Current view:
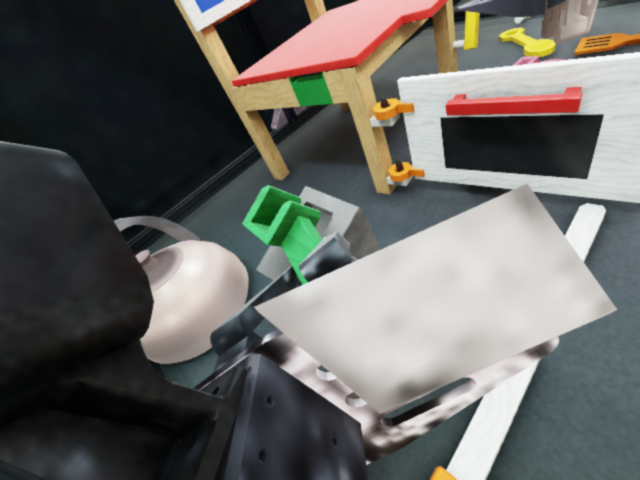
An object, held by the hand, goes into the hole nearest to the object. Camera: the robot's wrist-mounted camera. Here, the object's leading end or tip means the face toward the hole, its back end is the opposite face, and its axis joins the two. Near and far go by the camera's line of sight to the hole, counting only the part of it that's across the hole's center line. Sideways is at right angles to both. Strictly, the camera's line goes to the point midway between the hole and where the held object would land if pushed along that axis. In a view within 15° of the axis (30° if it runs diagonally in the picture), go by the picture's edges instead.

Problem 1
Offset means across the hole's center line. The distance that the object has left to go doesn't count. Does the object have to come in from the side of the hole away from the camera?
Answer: No
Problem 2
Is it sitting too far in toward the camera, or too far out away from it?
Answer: Too far in toward the camera
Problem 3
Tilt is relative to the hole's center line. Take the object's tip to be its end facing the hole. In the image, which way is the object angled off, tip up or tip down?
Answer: Tip up
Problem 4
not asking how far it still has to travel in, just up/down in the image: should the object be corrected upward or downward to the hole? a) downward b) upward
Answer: b
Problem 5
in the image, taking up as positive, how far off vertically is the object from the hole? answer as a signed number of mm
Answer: -1.5 mm
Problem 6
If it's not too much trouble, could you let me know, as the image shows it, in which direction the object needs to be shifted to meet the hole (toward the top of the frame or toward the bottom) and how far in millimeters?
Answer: Toward the top of the frame, 1.5 mm
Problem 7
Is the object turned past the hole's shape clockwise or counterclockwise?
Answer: clockwise
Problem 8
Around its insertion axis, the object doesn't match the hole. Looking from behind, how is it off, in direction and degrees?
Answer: Clockwise by 9.6°
